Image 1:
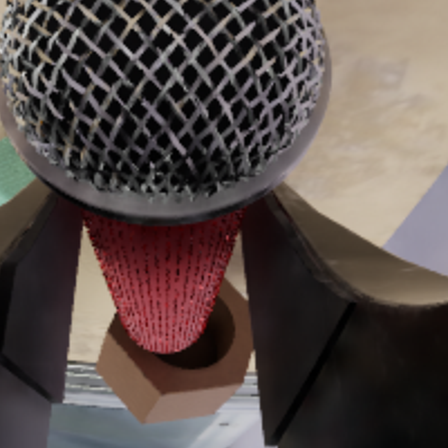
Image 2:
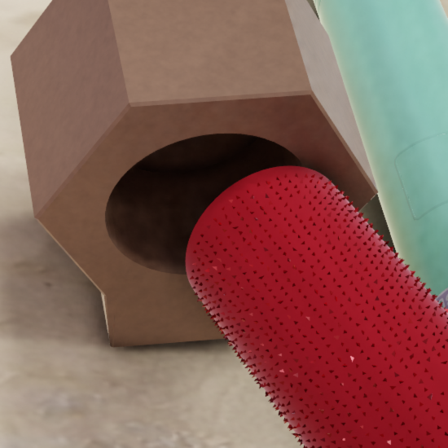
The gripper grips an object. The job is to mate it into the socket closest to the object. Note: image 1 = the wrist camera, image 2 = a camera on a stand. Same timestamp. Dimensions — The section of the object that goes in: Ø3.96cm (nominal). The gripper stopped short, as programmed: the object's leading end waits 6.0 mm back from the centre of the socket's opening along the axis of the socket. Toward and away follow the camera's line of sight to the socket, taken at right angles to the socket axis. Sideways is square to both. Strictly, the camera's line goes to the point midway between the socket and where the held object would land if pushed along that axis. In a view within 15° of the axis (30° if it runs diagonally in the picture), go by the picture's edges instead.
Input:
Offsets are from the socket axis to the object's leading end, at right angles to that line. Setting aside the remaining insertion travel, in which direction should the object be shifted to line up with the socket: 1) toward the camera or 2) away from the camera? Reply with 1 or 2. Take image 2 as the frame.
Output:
1
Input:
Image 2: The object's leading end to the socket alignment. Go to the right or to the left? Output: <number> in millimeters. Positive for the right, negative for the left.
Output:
-10.0
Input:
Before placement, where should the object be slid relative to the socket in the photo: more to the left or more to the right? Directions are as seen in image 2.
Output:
It should be slid more to the left.
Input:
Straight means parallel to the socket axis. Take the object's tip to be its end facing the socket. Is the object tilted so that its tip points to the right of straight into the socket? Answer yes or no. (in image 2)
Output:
no
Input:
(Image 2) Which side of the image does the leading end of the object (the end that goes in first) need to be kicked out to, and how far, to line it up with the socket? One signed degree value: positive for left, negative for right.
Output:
-16°
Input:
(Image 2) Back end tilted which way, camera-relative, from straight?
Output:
Toward the camera.
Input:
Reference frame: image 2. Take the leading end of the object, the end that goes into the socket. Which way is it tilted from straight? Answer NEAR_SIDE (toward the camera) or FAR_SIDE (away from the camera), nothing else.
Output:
FAR_SIDE
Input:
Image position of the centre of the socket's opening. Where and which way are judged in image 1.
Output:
(187, 324)
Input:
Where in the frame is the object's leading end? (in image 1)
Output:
(164, 312)
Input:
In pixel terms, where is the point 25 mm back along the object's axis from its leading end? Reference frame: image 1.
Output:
(164, 301)
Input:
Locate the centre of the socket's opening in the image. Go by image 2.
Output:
(208, 206)
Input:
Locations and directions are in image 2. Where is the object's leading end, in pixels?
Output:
(263, 237)
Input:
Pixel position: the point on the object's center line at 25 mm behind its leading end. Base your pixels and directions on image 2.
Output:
(316, 304)
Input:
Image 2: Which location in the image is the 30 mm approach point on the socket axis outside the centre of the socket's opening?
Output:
(233, 313)
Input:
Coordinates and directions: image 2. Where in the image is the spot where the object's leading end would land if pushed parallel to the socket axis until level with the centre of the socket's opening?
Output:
(258, 217)
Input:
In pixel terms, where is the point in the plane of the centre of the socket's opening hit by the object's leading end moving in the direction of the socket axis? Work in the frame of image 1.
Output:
(161, 318)
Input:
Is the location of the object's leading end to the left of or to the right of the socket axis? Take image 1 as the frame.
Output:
Left
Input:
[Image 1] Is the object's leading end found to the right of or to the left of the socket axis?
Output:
Left
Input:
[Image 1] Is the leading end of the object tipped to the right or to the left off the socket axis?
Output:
Right
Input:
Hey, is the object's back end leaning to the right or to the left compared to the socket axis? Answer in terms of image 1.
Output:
Left
